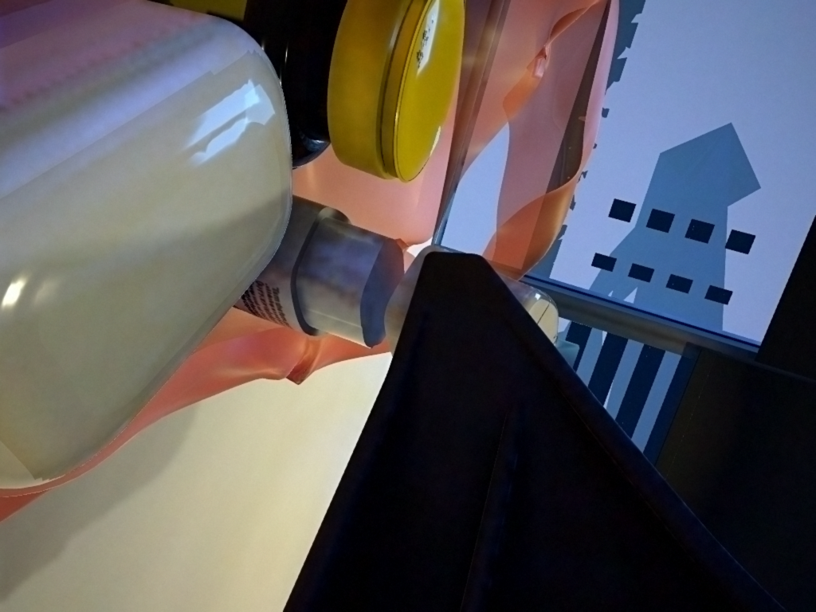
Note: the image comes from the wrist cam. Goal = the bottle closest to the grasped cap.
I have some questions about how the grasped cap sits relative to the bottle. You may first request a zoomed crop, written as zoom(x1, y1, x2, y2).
zoom(310, 170, 530, 390)
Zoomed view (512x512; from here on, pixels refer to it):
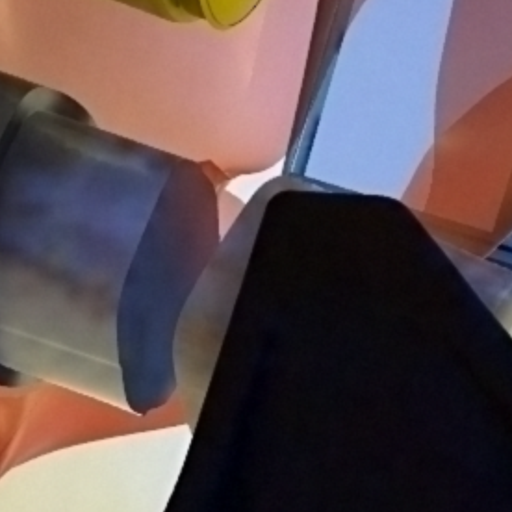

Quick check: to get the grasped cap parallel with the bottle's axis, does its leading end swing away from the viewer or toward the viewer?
toward

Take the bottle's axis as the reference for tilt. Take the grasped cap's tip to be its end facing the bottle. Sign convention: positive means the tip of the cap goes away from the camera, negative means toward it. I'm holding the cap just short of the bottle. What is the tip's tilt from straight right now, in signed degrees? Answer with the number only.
17
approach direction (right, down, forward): [-0.93, -0.32, 0.18]
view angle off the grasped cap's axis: 66 degrees
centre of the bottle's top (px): (173, 295)
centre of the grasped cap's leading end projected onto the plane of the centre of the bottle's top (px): (175, 302)
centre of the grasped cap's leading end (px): (284, 340)
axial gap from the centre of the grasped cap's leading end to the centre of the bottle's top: 12.5 mm

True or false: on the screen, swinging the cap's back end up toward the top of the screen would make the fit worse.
False

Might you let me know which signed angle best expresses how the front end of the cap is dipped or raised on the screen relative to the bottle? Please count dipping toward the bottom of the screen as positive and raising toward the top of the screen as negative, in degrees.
-6°
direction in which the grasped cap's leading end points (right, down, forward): [-0.80, -0.39, 0.46]
